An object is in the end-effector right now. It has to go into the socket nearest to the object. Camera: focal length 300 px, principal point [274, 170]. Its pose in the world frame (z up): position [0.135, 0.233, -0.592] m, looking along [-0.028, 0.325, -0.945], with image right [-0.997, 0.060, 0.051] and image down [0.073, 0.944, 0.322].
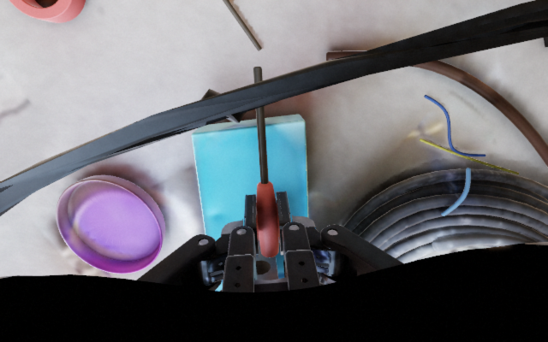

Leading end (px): [270, 254]
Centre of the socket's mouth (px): [259, 267]
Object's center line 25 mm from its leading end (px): [267, 220]
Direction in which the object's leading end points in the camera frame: [0.06, 0.95, 0.31]
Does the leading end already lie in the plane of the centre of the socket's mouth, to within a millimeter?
No
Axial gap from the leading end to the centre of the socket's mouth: 7.5 mm
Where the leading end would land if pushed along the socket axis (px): [270, 263]
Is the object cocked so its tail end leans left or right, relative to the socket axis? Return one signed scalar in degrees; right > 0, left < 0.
0.3
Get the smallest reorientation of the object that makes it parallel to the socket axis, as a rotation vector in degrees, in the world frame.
[-1, 0, 0]
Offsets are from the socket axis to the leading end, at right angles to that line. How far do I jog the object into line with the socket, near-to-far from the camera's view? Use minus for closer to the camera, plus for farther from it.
-2.8 mm
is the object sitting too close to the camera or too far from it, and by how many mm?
too far from the camera, 2.8 mm
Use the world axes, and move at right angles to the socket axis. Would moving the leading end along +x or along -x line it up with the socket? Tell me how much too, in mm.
+x, 7.7 mm
